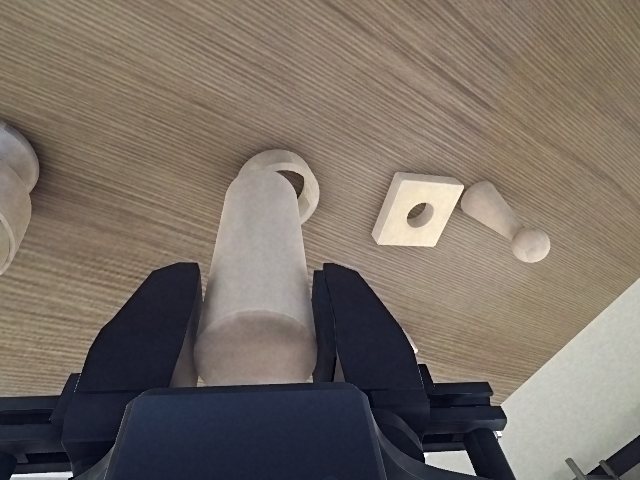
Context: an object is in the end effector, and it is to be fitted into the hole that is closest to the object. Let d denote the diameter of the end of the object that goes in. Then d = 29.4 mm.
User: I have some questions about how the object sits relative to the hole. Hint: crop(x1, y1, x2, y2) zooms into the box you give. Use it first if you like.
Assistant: crop(40, 50, 430, 440)
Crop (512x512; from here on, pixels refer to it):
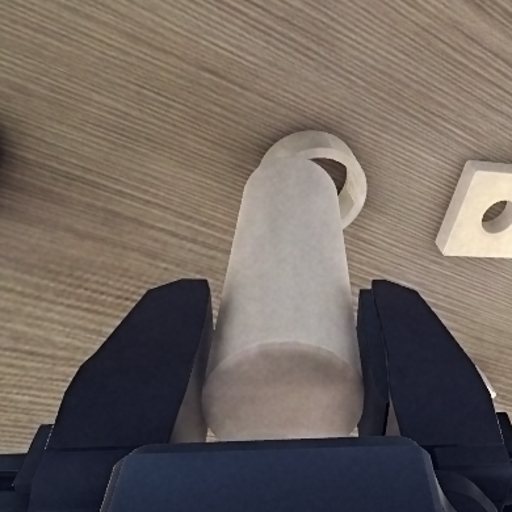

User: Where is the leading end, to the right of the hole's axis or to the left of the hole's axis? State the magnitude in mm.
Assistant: 8.5 mm left

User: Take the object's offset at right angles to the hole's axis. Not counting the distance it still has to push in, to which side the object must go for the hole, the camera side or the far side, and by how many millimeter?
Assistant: To the far side, 24.2 mm.

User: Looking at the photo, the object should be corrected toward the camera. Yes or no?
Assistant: No

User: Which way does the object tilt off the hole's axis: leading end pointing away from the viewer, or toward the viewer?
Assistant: Away

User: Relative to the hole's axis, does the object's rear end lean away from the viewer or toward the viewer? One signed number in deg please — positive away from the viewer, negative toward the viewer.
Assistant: -10.7

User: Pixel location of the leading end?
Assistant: (290, 199)

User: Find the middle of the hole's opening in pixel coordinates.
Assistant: (316, 196)

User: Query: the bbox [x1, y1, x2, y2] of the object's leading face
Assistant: [243, 155, 337, 240]

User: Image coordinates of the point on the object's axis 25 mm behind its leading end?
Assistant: (289, 236)

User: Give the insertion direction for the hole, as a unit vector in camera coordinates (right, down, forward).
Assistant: [-0.30, -0.58, 0.76]

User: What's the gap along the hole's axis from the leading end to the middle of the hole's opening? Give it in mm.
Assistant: 32.3 mm

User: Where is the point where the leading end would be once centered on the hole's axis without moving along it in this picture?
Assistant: (337, 244)

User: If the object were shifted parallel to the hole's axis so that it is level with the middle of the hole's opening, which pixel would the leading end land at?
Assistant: (273, 153)
